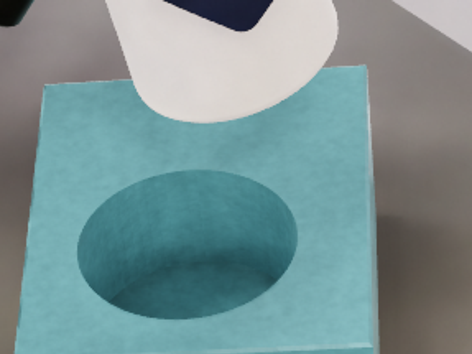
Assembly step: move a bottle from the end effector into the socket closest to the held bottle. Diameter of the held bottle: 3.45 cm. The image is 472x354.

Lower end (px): (237,56)
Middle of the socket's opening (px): (186,242)
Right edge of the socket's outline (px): (297,229)
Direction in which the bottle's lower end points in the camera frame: [0.33, 0.68, 0.66]
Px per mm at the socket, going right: 5.9
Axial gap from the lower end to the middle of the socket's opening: 32.1 mm
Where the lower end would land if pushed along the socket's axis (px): (253,204)

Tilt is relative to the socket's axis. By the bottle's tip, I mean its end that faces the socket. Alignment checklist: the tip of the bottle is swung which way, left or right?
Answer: right

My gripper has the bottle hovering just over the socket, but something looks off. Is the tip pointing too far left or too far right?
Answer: Too far right.

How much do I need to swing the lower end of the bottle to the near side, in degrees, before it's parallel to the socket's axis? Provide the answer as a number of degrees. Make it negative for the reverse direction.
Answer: -2

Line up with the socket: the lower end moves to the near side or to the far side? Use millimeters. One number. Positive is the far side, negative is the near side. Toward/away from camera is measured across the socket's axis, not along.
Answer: -7.6

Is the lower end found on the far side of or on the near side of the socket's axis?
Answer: Far side
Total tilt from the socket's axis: 12°
